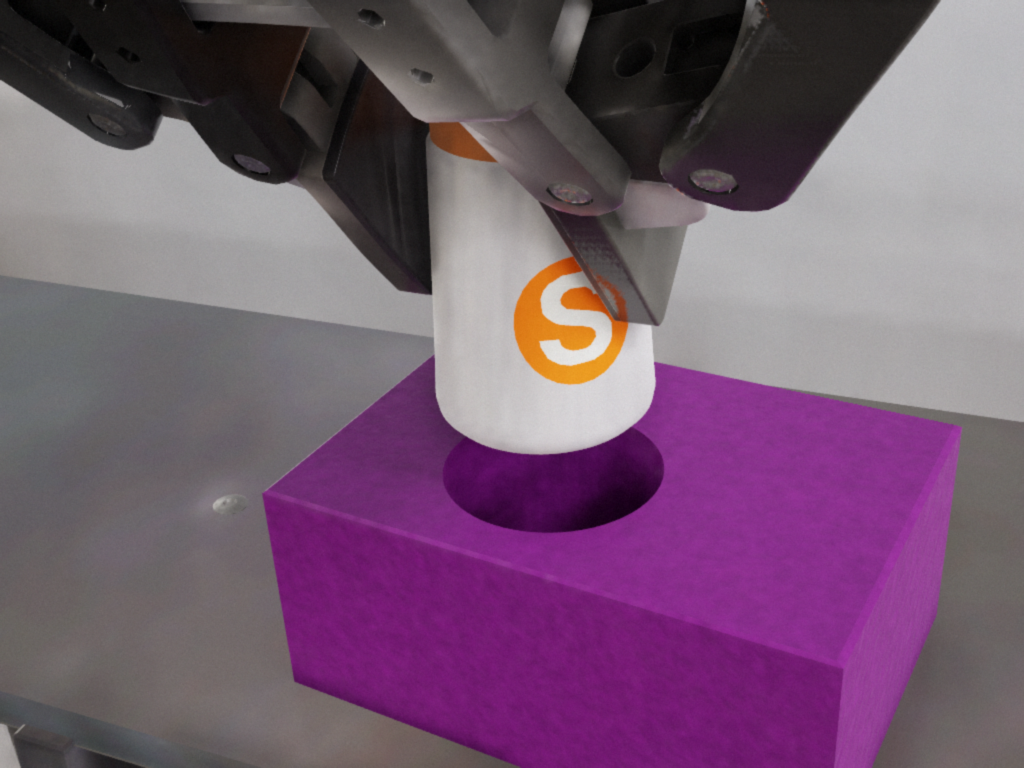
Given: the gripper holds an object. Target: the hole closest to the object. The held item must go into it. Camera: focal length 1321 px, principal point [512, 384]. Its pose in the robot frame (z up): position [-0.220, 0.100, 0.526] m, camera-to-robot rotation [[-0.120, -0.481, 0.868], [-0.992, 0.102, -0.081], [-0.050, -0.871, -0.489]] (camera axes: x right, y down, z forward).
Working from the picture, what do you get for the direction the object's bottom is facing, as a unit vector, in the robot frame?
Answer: [0.01, -0.01, -1.00]

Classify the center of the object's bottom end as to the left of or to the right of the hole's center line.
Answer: Left

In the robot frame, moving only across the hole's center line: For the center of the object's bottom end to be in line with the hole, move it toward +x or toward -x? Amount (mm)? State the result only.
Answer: 4.6 mm -x

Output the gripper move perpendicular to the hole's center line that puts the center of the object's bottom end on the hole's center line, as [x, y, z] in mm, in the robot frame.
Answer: [-4.6, -0.1, 0.0]

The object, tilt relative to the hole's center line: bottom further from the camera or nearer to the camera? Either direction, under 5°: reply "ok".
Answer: ok

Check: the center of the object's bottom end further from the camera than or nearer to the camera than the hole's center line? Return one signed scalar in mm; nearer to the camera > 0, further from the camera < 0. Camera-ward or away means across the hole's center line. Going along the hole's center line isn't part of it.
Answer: -4.6

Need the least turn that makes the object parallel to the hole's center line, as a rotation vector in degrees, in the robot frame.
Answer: [1, 0, 0]
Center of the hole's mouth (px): [552, 467]
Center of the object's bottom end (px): [546, 403]
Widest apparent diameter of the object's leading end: 207 px
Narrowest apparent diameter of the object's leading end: 106 px
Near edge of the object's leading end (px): [548, 460]
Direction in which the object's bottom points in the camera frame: [0.06, 0.87, 0.50]
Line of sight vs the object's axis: 59°
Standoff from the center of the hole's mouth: 9.3 mm
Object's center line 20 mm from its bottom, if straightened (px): [541, 290]
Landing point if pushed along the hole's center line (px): [548, 452]
